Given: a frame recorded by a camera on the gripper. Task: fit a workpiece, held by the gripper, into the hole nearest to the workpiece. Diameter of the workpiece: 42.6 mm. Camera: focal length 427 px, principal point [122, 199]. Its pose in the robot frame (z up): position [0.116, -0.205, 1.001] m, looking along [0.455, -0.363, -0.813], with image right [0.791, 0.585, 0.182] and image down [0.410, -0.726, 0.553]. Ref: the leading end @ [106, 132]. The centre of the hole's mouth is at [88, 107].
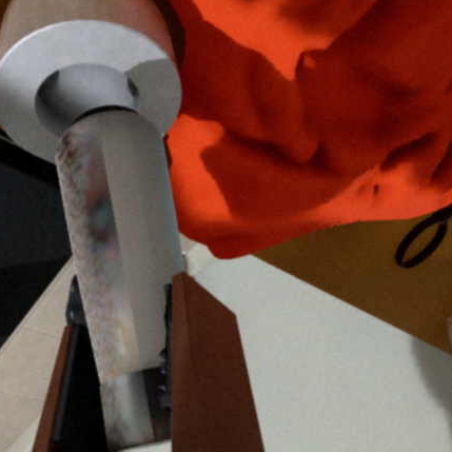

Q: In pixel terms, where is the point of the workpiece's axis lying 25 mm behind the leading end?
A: [115, 184]
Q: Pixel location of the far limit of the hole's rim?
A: [91, 143]
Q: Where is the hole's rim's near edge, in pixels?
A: [85, 62]
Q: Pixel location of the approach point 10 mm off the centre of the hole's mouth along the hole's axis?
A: [88, 122]
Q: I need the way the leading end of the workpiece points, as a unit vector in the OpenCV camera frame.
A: [-0.16, -0.86, 0.49]
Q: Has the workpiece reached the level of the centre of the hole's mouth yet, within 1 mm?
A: No
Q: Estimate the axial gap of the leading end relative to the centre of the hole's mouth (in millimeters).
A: 24
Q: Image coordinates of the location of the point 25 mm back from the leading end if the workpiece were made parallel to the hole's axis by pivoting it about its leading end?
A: [109, 180]
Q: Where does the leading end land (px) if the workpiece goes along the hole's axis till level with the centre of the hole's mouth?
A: [103, 92]
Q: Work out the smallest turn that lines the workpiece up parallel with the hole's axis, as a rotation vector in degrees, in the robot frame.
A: [-1, -7, -2]
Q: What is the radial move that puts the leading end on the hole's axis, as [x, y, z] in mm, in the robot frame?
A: [-0.7, -10.1, -3.5]
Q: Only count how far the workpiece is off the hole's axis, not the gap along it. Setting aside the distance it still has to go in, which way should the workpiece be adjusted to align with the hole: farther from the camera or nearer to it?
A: Farther
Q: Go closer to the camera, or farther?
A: Farther.
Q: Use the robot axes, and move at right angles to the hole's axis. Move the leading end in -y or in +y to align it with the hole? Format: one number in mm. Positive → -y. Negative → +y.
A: 10
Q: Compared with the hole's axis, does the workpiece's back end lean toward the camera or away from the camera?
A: Away
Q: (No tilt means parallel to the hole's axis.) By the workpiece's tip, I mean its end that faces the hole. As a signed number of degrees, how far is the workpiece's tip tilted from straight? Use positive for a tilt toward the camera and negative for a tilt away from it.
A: +5.6°
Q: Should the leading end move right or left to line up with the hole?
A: Left
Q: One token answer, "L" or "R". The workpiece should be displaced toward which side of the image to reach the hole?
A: L
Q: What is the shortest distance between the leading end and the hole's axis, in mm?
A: 11
